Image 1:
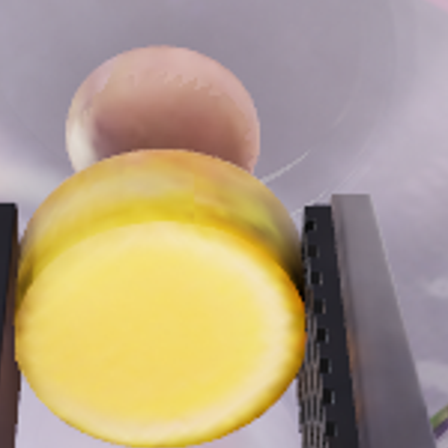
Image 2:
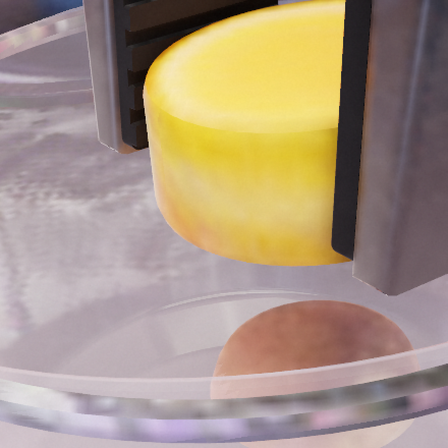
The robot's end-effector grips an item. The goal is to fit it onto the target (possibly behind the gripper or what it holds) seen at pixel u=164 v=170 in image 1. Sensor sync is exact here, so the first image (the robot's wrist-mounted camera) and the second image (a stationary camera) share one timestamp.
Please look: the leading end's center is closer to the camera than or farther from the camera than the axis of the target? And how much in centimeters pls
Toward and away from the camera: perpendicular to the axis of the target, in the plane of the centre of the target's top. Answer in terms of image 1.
0.0 cm

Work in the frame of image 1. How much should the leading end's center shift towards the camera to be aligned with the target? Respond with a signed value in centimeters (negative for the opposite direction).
0.0

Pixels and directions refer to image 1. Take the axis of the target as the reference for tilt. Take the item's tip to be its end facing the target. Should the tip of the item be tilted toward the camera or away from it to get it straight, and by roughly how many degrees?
Toward the camera, 3°

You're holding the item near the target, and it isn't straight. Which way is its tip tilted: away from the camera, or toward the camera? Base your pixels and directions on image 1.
away
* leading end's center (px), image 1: (161, 264)
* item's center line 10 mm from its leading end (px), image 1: (159, 317)
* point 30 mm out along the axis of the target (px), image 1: (159, 326)
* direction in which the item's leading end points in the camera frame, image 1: [-0.06, -0.58, 0.81]
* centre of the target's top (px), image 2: (313, 334)
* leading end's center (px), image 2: (310, 186)
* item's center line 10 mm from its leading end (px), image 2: (306, 97)
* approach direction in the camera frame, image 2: [0.15, 0.78, 0.61]
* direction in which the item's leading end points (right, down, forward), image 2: [0.19, 0.76, 0.63]
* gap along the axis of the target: 1.9 cm
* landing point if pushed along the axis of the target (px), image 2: (311, 335)
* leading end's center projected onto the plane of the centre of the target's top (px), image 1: (164, 168)

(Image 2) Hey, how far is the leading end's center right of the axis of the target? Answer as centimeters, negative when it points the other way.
0.0
